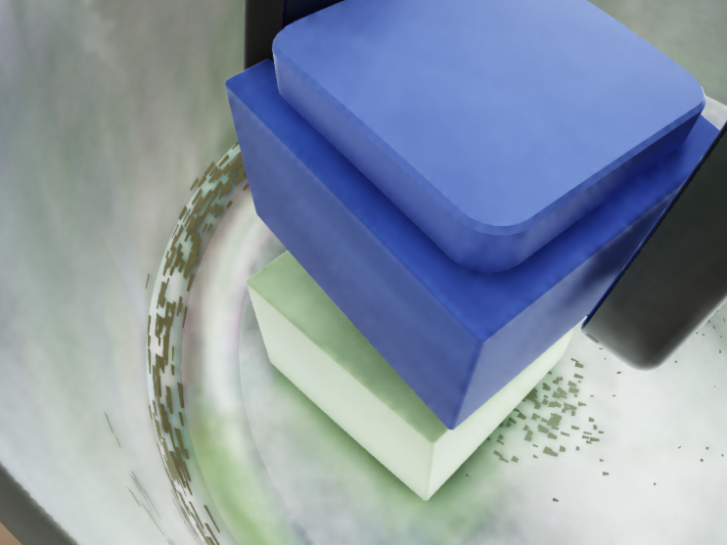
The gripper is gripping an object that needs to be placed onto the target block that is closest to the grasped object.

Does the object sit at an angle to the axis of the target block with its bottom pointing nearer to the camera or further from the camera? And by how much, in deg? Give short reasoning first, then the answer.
Bottom at (461, 229)
20 mm back along its center line: (489, 87)
If it were straight, that would be at (487, 65)
The difference has a component of 18.4 px nearer to the camera
At about 5.93 px/mm, that's 18.4 / 5.93 = 3.1 mm
Its back end leans asin(3.1 / 20) = 9° that way, so its bottom points further from the camera
So: further, 9°
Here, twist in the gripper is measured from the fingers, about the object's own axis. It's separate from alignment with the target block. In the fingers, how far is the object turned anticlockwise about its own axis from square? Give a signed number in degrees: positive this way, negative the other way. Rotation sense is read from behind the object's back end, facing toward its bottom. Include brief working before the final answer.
Across its bottom, its midline runs from (370, 144) to (567, 332)
Square in the fingers, that would run from (353, 156) to (583, 316)
So it's rolled about 10° clockwise
So: -10
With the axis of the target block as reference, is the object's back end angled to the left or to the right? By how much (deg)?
right, 1°
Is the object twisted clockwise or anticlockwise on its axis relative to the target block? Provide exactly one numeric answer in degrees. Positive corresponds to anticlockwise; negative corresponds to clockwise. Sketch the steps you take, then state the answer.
Across its bottom, its midline runs from (370, 144) to (567, 332)
Matched to the target block, that would run from (359, 151) to (577, 323)
So it's rolled about 6° clockwise
So: -6
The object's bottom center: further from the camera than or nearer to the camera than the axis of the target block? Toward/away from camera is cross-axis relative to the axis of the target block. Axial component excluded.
nearer
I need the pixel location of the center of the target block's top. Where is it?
(424, 275)
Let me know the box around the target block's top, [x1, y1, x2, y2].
[242, 159, 599, 444]
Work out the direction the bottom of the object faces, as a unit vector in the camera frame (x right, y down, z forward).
[-0.12, 0.39, 0.91]
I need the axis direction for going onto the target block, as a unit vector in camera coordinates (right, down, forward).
[-0.12, 0.53, 0.84]
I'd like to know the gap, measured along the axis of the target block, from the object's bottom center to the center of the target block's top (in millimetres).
11.0 mm
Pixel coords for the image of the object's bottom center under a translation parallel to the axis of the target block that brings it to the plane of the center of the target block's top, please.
(452, 294)
